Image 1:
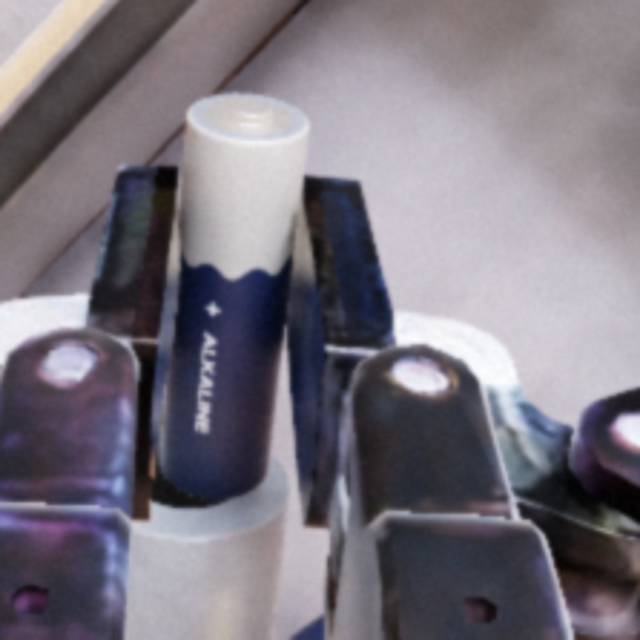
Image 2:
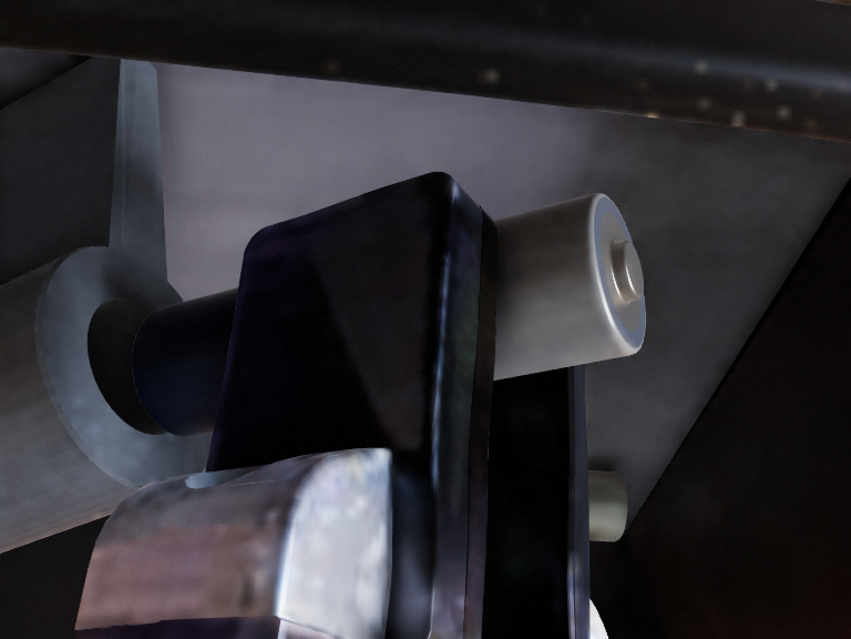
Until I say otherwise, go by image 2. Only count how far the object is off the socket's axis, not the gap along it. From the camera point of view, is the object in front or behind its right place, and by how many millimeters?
Behind, 2.8 mm
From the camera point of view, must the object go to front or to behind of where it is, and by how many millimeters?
To front, 2.8 mm
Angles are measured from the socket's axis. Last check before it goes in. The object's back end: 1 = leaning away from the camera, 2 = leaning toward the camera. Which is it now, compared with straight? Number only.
2
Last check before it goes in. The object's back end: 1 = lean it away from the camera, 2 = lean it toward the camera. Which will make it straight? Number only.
1
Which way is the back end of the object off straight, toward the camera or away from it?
Toward the camera, by 6°.
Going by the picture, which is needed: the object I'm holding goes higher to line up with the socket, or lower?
higher
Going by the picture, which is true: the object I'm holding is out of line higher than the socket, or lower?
lower
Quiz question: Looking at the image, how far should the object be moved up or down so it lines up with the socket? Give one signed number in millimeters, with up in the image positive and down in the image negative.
+2.1 mm
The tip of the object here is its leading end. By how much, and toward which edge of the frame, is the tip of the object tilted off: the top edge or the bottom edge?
7° toward the top edge
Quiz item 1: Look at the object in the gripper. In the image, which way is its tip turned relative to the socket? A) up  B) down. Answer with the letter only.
A
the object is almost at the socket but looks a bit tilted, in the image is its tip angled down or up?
its tip is angled up.
